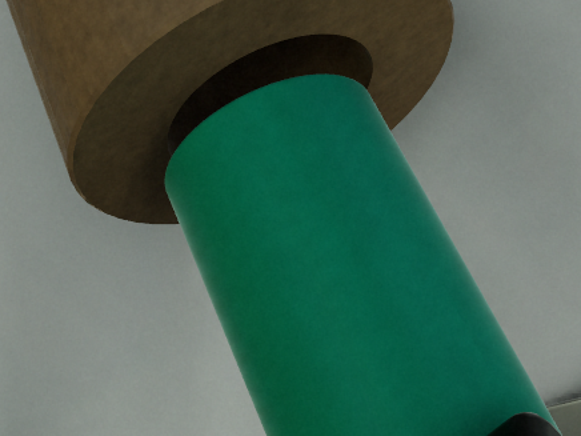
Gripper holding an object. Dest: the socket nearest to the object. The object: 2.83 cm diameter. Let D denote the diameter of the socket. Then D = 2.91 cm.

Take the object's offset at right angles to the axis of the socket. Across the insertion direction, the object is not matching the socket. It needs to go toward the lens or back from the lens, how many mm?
Back from the lens, 2 mm.
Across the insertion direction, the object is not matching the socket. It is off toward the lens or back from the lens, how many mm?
Toward the lens, 2 mm.
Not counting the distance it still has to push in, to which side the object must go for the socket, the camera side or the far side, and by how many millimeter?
To the far side, 2 mm.
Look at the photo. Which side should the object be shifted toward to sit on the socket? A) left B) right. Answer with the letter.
B
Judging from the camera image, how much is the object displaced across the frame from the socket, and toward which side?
2 mm toward the left
